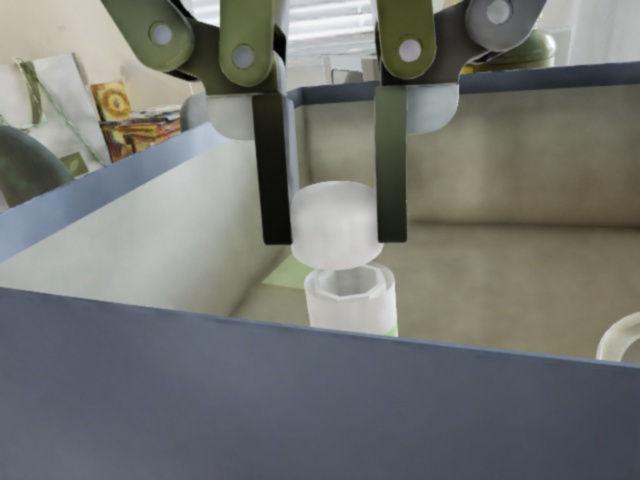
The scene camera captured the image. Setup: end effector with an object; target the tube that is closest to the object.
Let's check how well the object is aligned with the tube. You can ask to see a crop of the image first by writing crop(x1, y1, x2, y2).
crop(260, 160, 410, 310)
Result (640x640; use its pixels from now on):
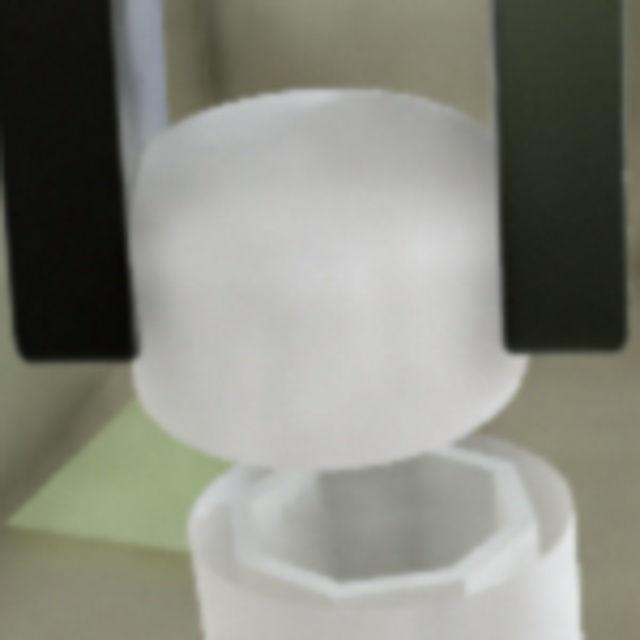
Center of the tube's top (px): (378, 510)
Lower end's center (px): (329, 361)
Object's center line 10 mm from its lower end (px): (316, 223)
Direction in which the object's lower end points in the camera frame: [0.10, 0.84, 0.54]
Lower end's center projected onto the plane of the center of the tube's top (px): (339, 467)
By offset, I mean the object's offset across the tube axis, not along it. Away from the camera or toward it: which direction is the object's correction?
Toward the camera.
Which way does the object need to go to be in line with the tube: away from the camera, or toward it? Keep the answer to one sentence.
It needs to go toward the camera.
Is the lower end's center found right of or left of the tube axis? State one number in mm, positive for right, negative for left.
-2.2
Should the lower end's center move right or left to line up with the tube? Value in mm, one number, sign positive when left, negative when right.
-2.2
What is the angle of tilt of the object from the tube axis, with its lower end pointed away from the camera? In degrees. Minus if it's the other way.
7.9
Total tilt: 7.9 degrees
